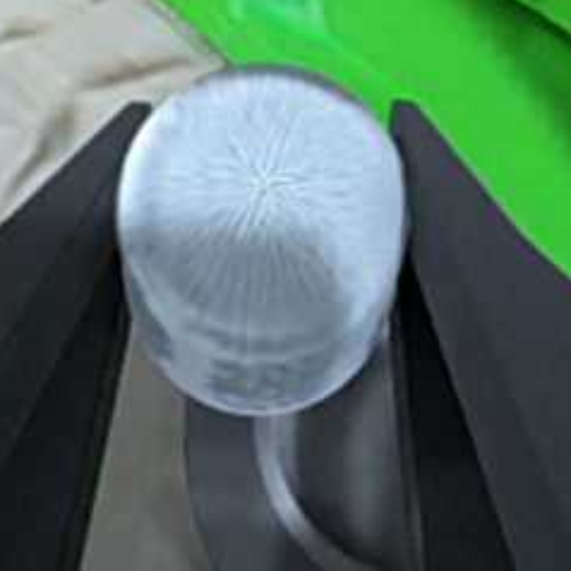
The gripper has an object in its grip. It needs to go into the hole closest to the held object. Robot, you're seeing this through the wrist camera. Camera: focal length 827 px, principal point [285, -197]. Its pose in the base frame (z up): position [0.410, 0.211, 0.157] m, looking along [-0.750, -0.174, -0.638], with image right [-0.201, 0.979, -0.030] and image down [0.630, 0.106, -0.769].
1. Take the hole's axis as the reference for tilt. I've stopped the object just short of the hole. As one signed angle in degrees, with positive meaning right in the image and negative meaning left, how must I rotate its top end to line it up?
-4°
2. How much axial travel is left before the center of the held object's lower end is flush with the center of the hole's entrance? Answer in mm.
Unclear from nearly end-on: about 26 to 41 mm. A side view would help.
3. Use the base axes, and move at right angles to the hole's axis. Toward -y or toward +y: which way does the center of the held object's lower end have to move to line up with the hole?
+y
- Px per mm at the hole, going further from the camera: 8.9
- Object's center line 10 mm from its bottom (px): [262, 216]
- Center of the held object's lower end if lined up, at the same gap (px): [406, 323]
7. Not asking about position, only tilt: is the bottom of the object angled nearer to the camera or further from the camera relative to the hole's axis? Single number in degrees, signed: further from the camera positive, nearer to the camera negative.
1
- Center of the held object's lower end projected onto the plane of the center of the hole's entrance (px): [272, 346]
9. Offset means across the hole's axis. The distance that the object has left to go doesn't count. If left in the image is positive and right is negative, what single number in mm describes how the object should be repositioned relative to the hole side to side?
-16.5 mm
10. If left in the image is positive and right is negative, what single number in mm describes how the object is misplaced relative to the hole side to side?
+16.5 mm
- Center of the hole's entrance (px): [391, 408]
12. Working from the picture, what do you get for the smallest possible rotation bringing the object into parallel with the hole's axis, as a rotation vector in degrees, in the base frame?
[4, 0, 0]
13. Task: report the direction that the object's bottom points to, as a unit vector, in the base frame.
[0.00, -0.07, -1.00]
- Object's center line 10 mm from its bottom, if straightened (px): [256, 215]
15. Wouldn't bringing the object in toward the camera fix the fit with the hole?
Yes
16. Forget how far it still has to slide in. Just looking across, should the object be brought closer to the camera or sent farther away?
closer
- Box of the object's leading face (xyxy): [125, 127, 395, 415]
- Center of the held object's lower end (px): [261, 253]
